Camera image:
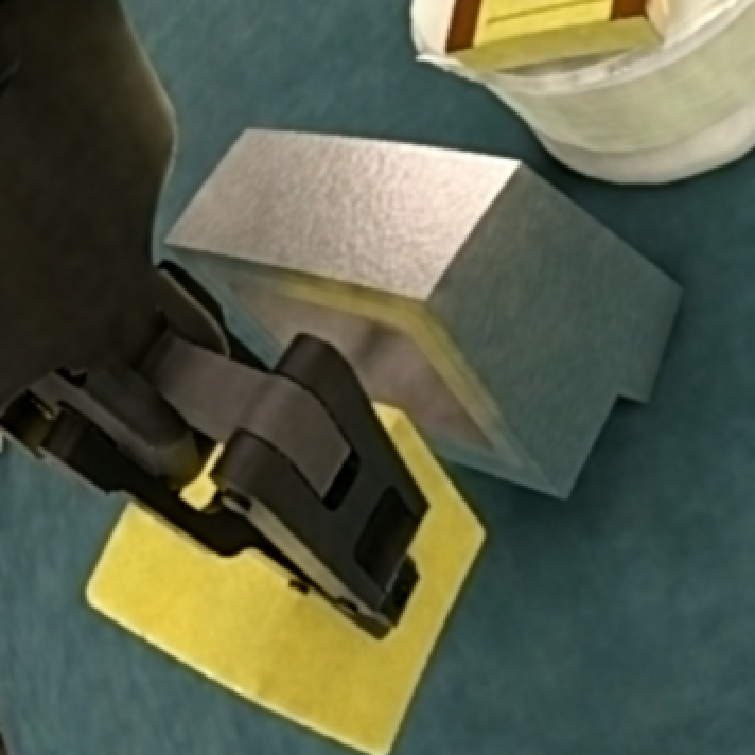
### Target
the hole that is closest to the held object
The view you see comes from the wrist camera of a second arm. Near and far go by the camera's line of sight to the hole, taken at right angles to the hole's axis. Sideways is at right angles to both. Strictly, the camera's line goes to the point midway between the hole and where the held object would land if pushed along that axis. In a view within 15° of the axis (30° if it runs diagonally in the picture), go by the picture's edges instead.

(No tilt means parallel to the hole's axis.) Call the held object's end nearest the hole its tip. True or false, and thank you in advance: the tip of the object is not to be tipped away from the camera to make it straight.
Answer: True

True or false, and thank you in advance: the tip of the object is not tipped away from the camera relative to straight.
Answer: False

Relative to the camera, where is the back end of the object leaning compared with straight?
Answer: Toward the camera

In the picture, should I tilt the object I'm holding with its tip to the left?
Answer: Yes

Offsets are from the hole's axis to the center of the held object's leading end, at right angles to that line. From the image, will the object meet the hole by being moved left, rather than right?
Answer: Yes

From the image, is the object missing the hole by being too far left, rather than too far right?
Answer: No

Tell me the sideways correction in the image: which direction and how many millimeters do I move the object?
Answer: Left, 9 mm
